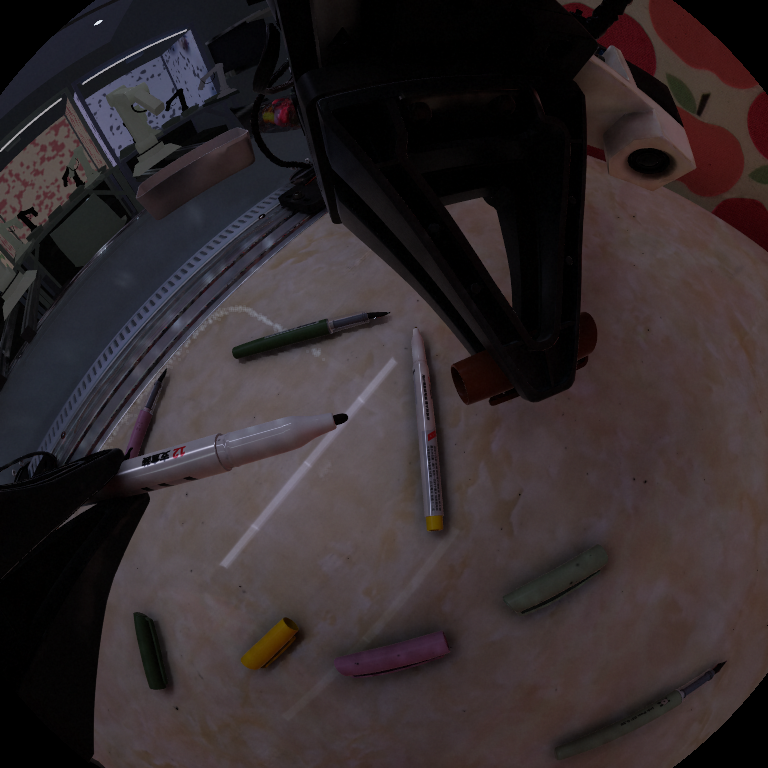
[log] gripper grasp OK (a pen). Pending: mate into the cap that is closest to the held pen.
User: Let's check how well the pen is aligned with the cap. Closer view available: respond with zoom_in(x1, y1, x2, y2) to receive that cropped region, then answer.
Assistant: zoom_in(180, 180, 510, 510)
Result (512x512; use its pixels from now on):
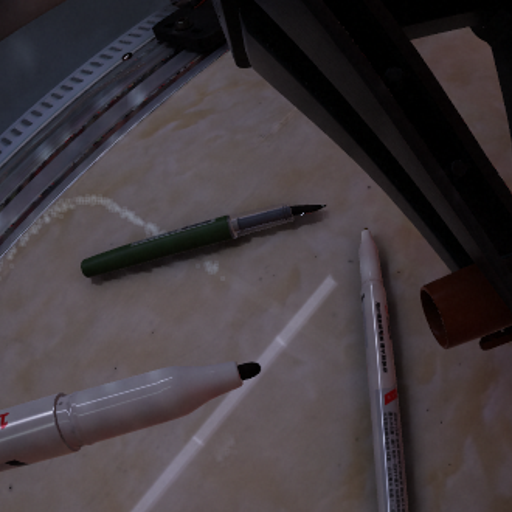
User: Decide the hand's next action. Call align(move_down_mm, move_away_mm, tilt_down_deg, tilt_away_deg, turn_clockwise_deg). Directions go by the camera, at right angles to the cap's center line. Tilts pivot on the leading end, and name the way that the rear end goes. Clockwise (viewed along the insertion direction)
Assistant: align(2.6, 0.7, 4, 4, 0)
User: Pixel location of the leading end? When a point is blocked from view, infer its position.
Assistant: (261, 366)
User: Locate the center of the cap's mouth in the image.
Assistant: (433, 318)
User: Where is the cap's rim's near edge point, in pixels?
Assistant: (440, 316)
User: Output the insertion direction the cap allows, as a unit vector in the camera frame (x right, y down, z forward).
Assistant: [0.93, -0.36, 0.02]
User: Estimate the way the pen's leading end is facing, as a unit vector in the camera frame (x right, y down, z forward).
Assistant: [0.96, -0.29, 0.08]
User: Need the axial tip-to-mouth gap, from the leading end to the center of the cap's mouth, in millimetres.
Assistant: 28
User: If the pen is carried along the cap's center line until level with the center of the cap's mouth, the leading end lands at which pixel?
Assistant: (428, 302)
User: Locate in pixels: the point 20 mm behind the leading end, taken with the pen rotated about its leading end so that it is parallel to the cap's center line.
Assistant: (144, 410)
